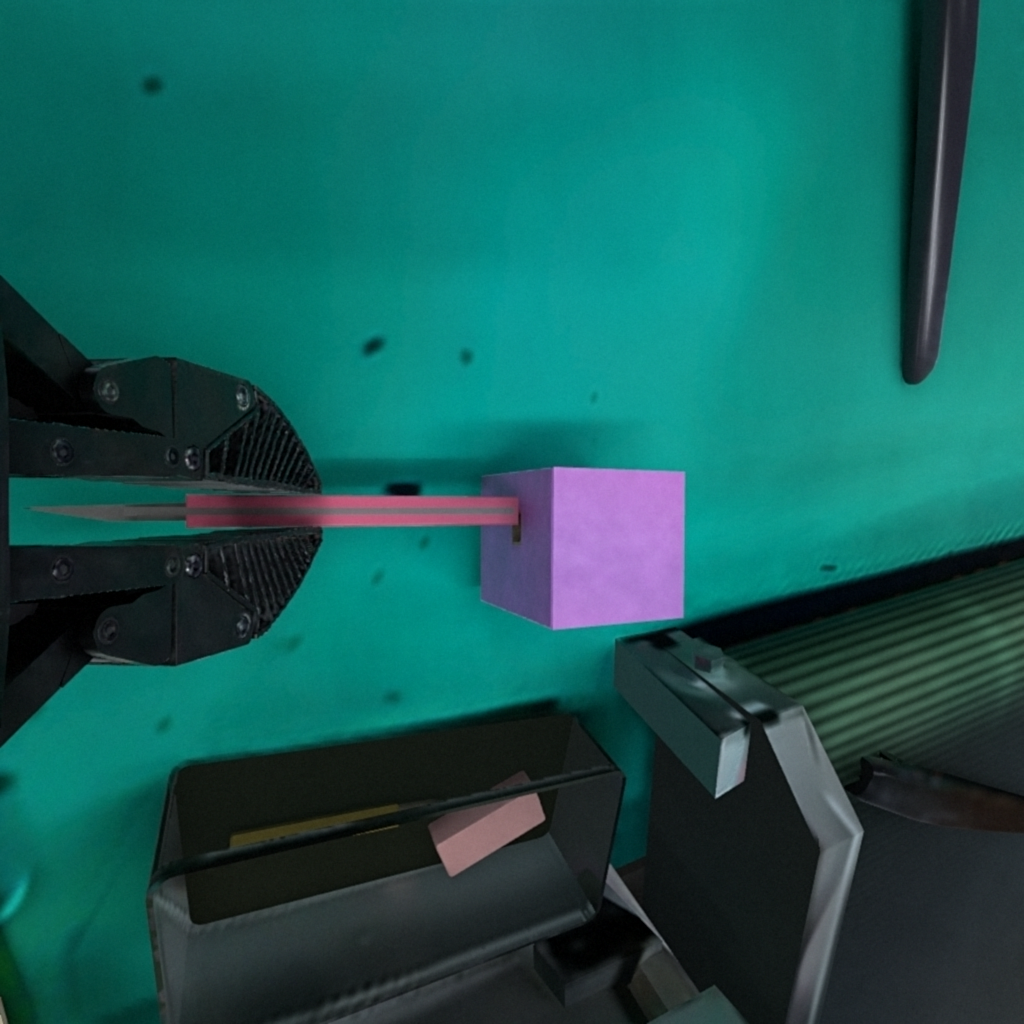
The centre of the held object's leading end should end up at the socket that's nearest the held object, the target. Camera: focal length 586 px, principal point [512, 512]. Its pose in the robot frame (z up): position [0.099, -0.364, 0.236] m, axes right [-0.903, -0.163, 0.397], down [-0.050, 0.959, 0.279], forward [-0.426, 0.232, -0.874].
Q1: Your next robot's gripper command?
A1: Swing the held object's rear end 3 deg to the near side, pivoting on its leading end. Shift the held object 6 mm toward the bottom of the picture and 2 mm to the far side. Then push it straight in.
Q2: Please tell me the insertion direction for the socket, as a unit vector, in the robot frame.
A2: [-1.00, -0.05, 0.00]
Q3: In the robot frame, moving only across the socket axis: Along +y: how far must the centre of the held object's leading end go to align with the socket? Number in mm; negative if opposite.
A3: 7
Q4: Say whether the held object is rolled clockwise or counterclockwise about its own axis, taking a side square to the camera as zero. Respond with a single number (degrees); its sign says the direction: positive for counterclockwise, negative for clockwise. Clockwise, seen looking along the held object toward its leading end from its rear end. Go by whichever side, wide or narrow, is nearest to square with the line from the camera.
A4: -1
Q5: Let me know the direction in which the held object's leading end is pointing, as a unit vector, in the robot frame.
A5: [-1.00, -0.07, 0.05]
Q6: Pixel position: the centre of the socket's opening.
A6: [516, 527]
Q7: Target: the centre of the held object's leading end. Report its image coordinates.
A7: [516, 510]
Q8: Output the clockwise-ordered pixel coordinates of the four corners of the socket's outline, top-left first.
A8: [512, 512], [520, 512], [520, 543], [512, 542]
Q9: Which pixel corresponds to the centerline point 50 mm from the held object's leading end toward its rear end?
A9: [382, 510]
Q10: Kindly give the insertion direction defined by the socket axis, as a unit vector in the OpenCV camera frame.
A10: [0.91, 0.00, 0.41]
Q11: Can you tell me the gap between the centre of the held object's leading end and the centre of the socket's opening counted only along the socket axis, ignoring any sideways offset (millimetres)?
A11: 1 mm
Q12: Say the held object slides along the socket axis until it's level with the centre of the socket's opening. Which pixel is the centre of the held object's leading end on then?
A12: [519, 510]
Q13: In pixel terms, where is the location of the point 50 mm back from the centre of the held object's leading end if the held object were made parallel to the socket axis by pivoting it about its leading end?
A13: [384, 510]
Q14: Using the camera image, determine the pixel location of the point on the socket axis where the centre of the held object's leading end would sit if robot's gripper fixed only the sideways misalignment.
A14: [513, 527]
